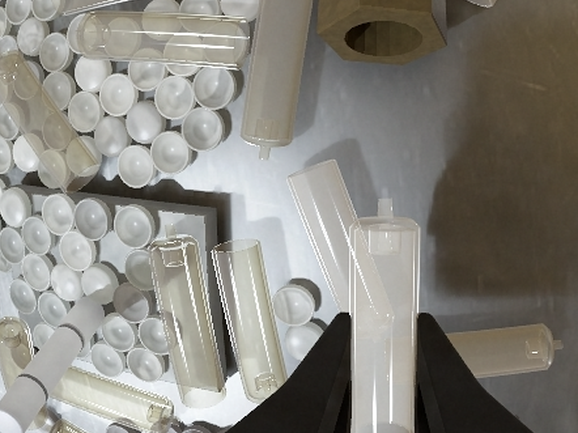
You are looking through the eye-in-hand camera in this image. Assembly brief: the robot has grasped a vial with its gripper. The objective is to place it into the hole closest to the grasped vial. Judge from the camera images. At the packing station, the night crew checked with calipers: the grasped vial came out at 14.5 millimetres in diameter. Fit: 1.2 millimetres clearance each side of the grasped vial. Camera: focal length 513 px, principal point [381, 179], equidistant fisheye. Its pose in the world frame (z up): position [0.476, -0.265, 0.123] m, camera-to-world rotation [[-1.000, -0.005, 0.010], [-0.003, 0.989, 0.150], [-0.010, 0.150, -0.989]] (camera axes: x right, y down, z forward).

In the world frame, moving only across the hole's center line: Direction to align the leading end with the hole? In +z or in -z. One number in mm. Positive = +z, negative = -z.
3
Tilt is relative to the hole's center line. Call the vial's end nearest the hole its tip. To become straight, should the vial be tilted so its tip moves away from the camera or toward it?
It should be tilted so its tip moves away from the camera.
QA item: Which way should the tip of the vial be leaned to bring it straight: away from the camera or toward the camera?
The tip should be leaned 14° away from the camera.
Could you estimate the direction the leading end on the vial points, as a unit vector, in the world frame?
[0.00, -0.99, -0.11]
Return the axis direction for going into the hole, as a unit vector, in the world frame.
[0.00, -0.94, -0.35]
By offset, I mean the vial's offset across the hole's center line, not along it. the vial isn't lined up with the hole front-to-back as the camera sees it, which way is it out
back, away from the camera
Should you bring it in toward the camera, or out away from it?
In toward the camera
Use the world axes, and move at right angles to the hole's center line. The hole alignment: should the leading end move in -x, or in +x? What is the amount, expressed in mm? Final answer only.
+x, 1 mm
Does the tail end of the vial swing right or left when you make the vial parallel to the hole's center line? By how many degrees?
0°
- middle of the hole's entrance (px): [383, 39]
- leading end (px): [385, 198]
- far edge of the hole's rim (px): [383, 56]
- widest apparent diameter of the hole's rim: 78 px
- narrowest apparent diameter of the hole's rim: 35 px
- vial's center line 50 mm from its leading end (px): [383, 421]
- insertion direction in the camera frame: [0.01, -0.98, 0.20]
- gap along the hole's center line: 34 mm
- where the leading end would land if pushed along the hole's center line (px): [386, 46]
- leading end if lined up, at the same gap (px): [382, 196]
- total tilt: 14°
